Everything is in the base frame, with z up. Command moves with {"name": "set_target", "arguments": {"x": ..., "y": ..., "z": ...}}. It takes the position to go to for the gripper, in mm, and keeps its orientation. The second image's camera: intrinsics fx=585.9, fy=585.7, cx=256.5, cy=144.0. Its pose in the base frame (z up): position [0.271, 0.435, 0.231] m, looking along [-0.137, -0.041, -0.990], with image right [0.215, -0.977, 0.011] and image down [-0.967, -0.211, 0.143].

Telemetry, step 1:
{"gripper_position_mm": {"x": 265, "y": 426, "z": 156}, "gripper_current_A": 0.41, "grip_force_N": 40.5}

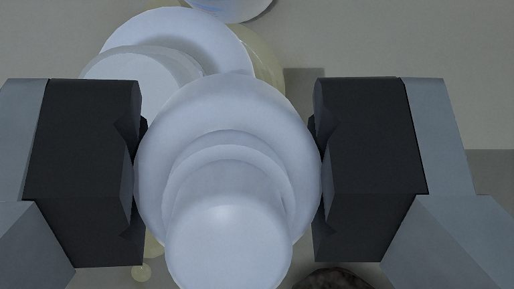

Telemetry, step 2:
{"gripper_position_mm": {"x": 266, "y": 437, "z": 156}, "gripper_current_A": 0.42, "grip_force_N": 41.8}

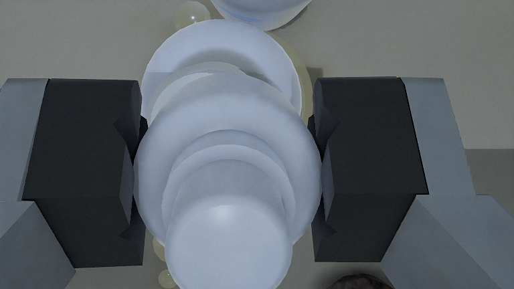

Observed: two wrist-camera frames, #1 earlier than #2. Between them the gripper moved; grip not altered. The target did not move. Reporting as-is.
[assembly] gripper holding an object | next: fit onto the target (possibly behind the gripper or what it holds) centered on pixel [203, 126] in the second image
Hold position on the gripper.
{"name": "set_target", "arguments": {"x": 266, "y": 437, "z": 156}}
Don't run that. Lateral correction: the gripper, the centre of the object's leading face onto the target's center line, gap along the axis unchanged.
{"name": "set_target", "arguments": {"x": 268, "y": 441, "z": 156}}
